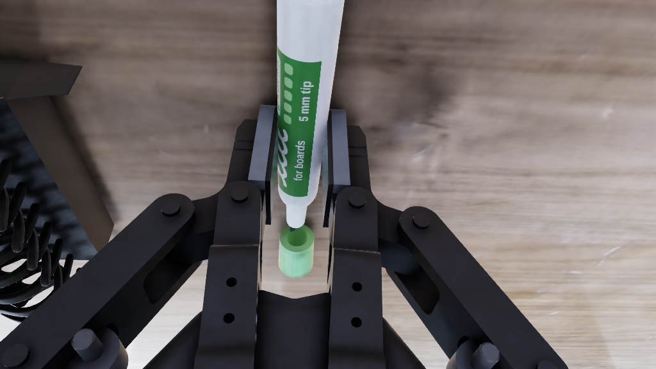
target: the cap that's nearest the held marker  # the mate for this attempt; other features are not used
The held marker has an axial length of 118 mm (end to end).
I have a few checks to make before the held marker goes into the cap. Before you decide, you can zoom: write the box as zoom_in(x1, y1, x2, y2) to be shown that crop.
zoom_in(240, 180, 340, 280)
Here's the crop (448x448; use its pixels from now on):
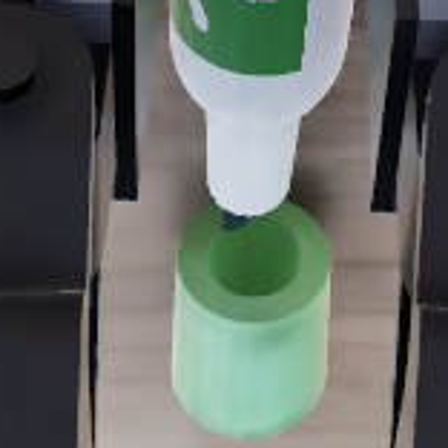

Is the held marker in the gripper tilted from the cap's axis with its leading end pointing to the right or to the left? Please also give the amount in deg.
Left, 1.0°

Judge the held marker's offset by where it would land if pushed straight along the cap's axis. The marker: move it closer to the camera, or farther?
Closer

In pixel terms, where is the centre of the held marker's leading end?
(237, 224)

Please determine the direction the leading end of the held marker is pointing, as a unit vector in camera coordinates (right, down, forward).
[-0.09, 0.62, 0.78]

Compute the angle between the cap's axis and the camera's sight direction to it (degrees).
32.8°

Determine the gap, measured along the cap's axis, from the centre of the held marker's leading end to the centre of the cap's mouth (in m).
0.003 m

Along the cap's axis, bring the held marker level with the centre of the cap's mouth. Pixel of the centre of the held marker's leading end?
(237, 240)
